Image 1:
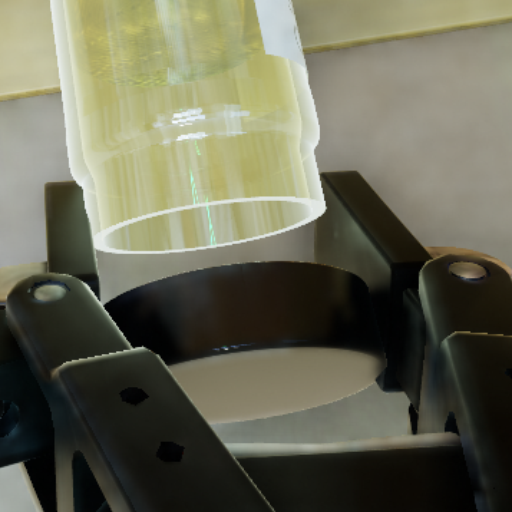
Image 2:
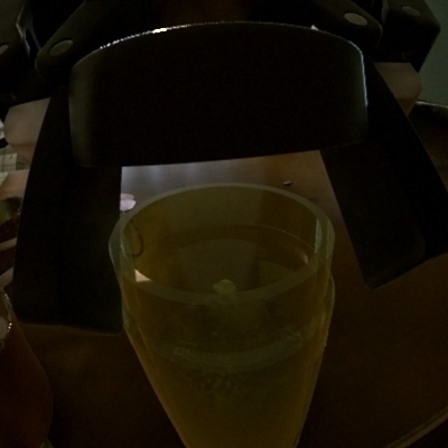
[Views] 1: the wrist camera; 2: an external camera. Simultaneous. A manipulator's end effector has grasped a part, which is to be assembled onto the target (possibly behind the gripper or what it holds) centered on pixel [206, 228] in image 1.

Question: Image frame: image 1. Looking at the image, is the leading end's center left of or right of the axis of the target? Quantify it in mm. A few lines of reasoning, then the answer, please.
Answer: Leading end at (226, 314), target at (206, 228)
Gap along the axis ≈ 14.0 mm
Pushed straight on, it lands at (210, 227)
Its miss has a component of 4.4 px right
Scale that way ≈ 6.17 px/mm
Offset = 4.4 / 6.17 = 0.7 mm
Final answer: 0.7 mm right

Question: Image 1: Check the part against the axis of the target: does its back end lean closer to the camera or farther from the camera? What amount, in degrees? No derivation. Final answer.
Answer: 12 degrees closer

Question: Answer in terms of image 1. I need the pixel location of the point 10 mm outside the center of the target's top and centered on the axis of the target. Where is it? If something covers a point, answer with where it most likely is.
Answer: (217, 289)

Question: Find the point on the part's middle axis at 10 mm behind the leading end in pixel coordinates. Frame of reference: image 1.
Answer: (237, 377)

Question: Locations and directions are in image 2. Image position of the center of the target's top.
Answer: (220, 225)

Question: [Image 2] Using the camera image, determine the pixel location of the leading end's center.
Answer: (220, 145)

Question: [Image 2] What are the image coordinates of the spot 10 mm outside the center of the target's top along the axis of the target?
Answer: (217, 170)

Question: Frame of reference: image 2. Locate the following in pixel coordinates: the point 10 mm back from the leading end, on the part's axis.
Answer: (216, 81)

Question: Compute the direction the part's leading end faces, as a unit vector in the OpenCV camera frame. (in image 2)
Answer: [0.07, 0.99, 0.14]

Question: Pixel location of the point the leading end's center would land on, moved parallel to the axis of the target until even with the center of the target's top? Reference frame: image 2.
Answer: (224, 224)
